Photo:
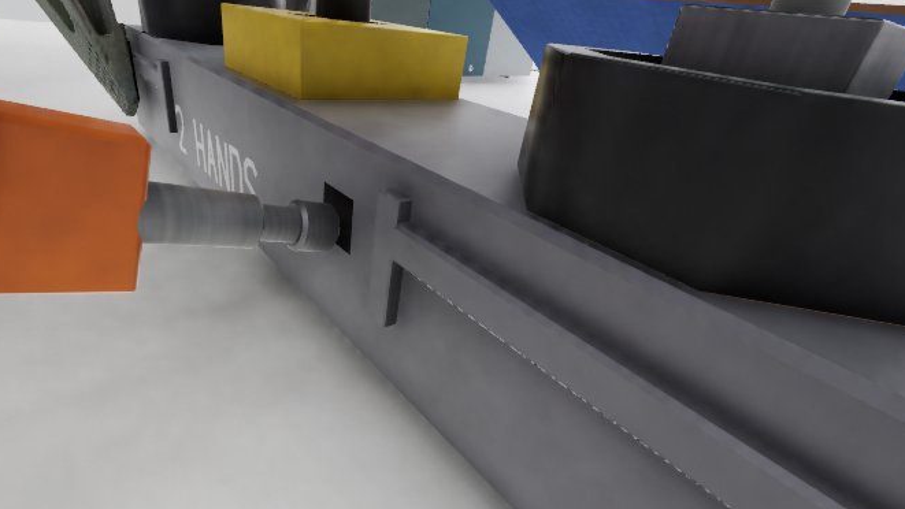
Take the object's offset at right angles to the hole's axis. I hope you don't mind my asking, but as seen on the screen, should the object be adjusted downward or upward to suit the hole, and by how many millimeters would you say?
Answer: Upward, 1.4 mm
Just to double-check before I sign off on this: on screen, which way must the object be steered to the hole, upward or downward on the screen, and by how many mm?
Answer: Upward, 1.4 mm
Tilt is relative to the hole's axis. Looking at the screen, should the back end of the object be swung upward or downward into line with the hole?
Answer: downward
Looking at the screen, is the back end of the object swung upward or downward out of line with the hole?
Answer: upward
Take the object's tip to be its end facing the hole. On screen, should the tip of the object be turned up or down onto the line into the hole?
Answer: up
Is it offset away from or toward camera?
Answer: Away
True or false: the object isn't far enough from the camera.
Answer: False
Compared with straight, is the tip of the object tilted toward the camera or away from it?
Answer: The tip is tilted 7.0° away from the camera.
